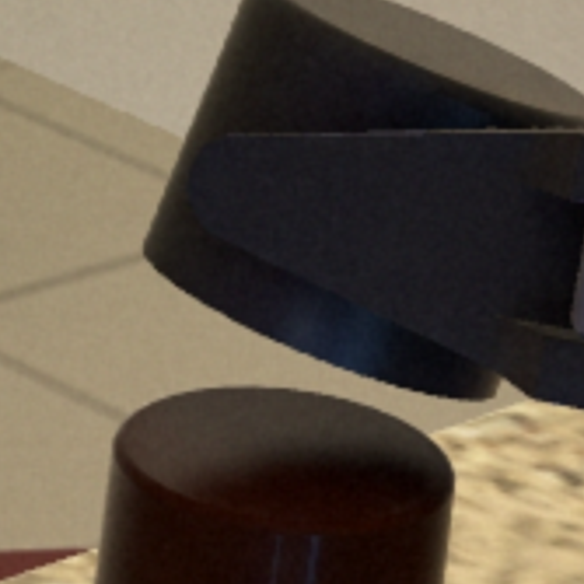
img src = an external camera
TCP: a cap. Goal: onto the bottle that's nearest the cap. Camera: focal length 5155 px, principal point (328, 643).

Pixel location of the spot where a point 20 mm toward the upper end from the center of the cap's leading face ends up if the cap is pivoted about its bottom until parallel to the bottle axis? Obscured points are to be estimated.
(349, 84)
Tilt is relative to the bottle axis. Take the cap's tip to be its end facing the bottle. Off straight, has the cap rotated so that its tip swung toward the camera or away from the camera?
Toward the camera
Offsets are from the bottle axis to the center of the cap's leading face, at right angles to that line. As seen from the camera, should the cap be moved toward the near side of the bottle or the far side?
near
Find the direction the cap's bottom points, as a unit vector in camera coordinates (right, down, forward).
[-0.38, 0.89, 0.25]
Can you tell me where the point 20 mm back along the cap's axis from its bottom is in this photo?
(415, 90)
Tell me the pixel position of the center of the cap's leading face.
(320, 318)
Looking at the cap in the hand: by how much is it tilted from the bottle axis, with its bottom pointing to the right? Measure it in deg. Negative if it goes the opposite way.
-15
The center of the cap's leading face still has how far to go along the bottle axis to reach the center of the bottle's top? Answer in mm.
10 mm
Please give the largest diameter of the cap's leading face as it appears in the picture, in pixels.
382 px
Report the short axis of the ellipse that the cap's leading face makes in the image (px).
76 px
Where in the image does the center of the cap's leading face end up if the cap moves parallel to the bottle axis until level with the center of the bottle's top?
(306, 435)
